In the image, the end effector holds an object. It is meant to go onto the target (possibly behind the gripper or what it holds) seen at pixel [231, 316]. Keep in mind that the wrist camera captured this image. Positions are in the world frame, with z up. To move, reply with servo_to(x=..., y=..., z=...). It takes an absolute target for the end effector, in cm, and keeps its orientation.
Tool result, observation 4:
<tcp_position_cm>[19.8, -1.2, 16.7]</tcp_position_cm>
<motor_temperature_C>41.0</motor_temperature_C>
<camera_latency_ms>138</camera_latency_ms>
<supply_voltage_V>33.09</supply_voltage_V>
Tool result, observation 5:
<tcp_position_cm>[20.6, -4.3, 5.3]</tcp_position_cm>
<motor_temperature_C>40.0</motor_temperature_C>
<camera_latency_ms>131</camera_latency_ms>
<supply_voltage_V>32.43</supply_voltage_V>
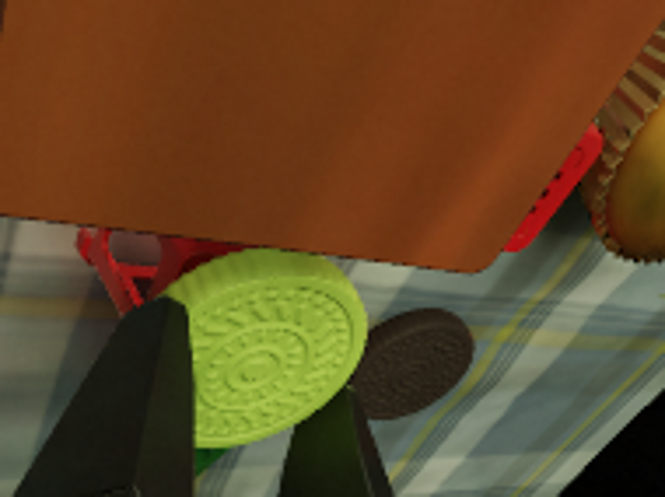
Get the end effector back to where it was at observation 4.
servo_to(x=19.8, y=-1.2, z=16.7)
